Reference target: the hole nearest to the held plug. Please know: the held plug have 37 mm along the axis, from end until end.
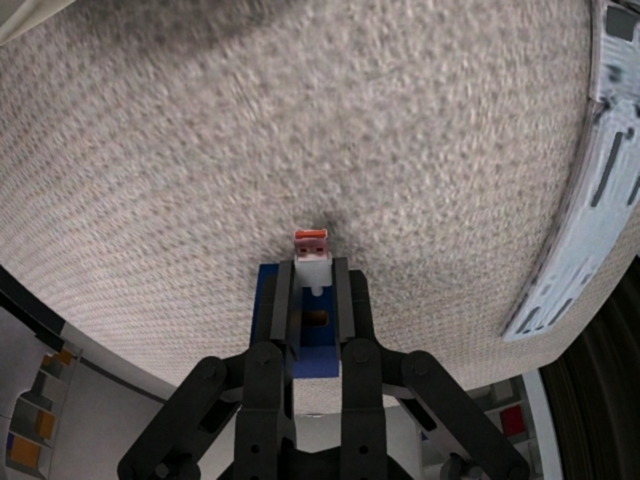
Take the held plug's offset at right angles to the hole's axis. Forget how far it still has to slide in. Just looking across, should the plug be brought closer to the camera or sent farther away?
closer
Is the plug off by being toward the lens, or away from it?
Away from the lens, 9.6 mm.
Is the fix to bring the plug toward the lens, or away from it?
Toward the lens, 9.6 mm.
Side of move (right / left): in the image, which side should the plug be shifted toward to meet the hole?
Left
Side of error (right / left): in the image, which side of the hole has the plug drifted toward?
Right
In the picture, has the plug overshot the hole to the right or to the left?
It has overshot to the right.
